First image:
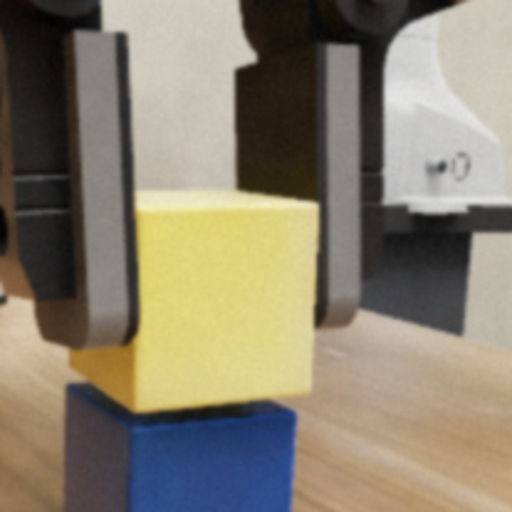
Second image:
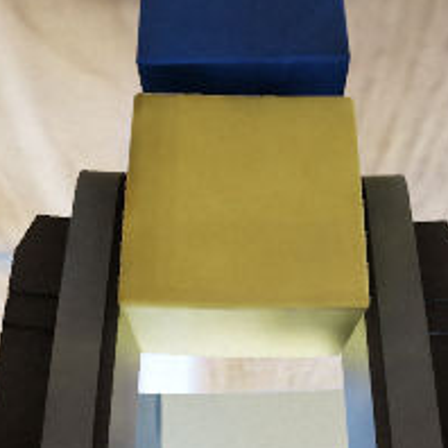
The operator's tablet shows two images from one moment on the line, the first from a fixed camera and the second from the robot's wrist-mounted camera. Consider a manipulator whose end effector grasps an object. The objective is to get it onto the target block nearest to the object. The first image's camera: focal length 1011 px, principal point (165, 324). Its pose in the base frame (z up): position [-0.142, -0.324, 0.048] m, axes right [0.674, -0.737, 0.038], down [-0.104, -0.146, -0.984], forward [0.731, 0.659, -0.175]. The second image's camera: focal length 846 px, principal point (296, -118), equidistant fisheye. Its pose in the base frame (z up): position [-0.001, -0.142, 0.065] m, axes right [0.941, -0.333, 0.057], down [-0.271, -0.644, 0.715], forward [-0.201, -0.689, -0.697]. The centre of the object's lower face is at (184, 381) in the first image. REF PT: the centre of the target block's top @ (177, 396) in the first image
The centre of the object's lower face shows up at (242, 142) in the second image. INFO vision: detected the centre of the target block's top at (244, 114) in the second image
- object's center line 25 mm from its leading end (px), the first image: (187, 202)
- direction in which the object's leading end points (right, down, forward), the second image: [-0.03, -0.72, 0.69]

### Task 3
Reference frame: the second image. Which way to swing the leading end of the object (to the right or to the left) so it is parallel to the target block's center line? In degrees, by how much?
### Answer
left, 2 degrees

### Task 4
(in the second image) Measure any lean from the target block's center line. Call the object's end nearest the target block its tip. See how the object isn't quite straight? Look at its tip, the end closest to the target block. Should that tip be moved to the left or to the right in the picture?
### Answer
Left
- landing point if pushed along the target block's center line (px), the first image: (183, 400)
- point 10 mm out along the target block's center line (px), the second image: (246, 184)

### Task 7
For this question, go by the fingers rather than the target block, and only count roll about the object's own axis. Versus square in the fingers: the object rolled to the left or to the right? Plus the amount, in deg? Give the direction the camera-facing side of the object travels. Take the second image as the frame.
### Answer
right, 1 degree

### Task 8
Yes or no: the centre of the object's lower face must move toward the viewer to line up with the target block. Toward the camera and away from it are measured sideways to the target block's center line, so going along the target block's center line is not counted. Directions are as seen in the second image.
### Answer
yes

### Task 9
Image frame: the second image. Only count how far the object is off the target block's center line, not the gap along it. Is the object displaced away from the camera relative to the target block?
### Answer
Yes
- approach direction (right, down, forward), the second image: [-0.06, -0.72, 0.70]
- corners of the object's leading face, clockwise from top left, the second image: (133, 90), (355, 94), (331, 182), (149, 179)
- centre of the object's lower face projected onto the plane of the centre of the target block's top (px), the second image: (241, 123)
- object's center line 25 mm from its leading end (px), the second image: (242, 330)

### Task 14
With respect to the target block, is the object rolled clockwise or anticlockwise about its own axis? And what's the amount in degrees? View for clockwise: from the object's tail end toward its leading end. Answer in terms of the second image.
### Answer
clockwise, 1 degree

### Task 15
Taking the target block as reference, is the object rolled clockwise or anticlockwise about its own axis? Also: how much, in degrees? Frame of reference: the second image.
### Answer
clockwise, 1 degree
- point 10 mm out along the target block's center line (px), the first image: (179, 327)
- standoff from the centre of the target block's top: 2.8 mm
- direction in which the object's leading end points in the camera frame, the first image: [-0.02, 0.98, 0.20]
